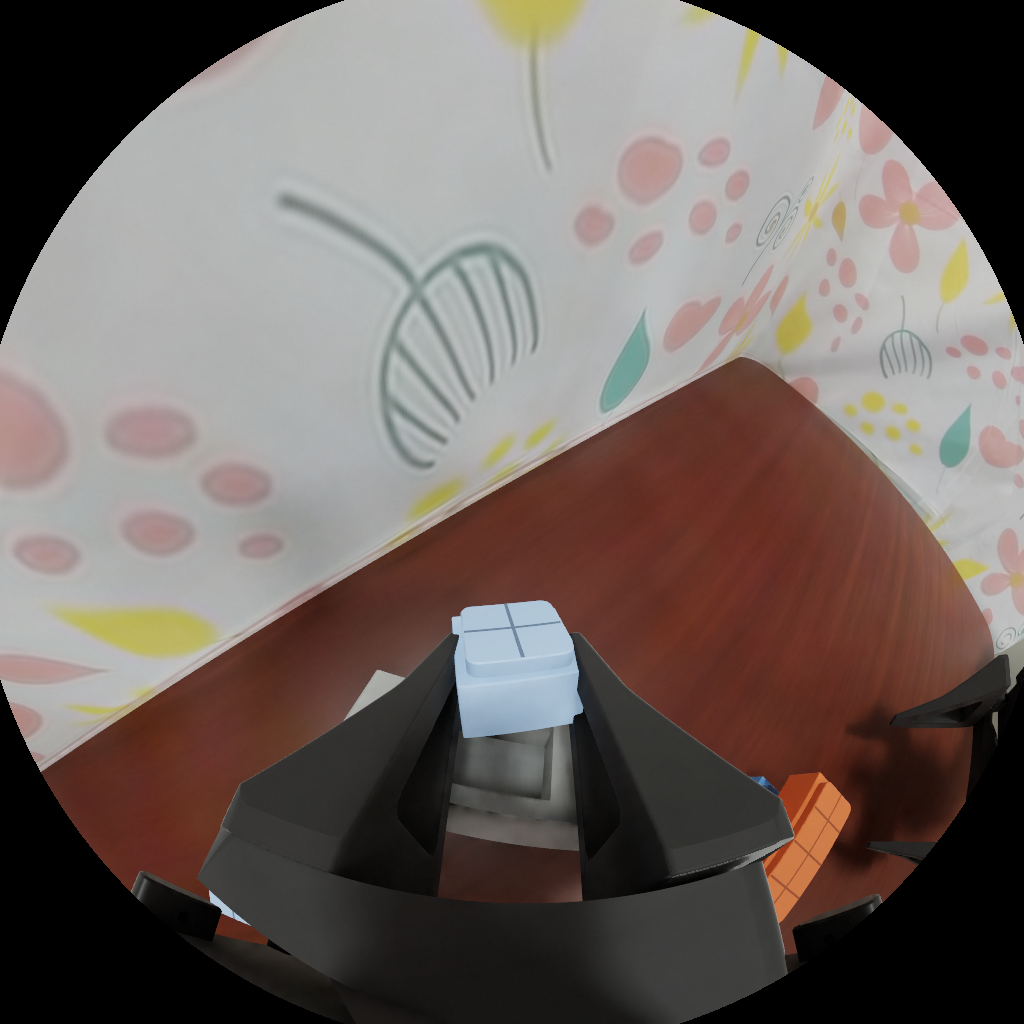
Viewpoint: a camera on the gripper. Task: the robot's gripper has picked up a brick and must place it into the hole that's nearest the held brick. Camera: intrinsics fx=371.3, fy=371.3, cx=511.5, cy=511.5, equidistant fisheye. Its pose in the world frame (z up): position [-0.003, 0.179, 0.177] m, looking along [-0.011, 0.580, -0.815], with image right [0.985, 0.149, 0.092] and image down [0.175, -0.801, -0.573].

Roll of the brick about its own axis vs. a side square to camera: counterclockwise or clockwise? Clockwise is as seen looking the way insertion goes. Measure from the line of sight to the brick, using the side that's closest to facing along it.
counterclockwise
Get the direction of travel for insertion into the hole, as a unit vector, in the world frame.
[0.00, -0.62, -0.78]
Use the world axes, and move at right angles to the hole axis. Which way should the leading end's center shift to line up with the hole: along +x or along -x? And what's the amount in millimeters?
+x, 0.1 mm
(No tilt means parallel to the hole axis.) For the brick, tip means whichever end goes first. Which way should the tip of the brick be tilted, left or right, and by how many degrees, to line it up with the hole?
Left, 10 degrees
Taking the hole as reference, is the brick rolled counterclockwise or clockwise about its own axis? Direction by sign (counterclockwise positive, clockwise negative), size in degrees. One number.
17
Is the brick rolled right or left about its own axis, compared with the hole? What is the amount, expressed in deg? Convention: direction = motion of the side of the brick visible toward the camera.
right, 17°
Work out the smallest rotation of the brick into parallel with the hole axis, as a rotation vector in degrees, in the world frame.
[0, 8, -6]
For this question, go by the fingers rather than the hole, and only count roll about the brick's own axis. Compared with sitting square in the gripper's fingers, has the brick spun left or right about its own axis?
right
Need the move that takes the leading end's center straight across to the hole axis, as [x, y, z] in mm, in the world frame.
[0.1, -5.4, 4.3]
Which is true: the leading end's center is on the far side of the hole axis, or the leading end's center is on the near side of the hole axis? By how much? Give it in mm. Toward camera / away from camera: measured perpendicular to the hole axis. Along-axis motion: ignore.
far side, 6.8 mm
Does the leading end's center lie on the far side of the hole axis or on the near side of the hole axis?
far side
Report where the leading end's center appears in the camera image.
x=513, y=692
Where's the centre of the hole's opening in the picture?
x=501, y=750
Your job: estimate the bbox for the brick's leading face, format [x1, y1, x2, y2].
[456, 654, 581, 738]
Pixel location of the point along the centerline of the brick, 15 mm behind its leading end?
x=513, y=654
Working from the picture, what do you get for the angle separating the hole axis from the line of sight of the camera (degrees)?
37°
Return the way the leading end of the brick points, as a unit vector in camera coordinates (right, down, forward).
[0.01, 0.96, 0.28]
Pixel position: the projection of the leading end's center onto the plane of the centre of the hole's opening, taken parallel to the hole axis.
x=502, y=735
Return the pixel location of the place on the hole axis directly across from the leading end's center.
x=512, y=709
